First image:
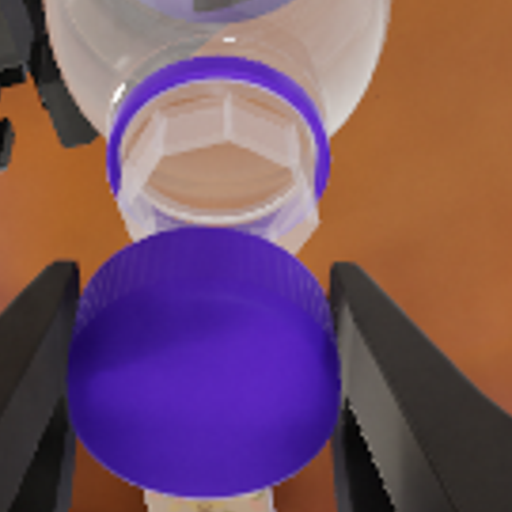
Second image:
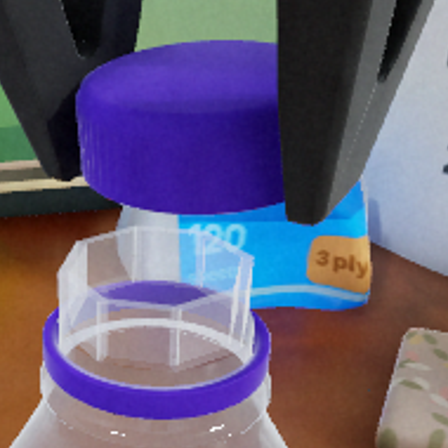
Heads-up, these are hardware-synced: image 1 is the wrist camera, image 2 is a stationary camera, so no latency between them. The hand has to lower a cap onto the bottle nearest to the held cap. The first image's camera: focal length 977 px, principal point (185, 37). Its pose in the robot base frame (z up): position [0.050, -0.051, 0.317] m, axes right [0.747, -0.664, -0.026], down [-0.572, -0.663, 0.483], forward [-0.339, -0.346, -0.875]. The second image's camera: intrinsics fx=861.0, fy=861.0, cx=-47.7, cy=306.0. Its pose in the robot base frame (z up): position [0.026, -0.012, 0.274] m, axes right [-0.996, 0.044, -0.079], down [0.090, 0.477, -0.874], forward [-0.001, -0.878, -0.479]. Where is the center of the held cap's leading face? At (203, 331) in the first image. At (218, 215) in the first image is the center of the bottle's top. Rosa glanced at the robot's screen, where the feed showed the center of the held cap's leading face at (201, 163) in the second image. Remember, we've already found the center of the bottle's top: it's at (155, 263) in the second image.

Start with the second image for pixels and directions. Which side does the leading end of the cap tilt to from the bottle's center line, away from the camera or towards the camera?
away

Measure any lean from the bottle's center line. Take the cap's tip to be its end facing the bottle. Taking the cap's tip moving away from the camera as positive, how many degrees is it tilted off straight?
3.6°

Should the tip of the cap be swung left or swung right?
It should be swung left.

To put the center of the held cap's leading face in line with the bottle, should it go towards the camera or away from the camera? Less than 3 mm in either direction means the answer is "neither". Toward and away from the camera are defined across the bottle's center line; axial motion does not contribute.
towards
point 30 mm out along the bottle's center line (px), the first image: (219, 419)
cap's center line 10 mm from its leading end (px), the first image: (203, 396)
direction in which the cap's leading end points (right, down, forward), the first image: [0.02, -0.42, 0.91]
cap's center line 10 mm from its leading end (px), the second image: (202, 84)
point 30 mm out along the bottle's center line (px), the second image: (165, 18)
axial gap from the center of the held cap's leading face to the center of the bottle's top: 11 mm
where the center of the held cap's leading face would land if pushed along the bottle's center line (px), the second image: (196, 243)
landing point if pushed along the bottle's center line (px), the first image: (204, 265)
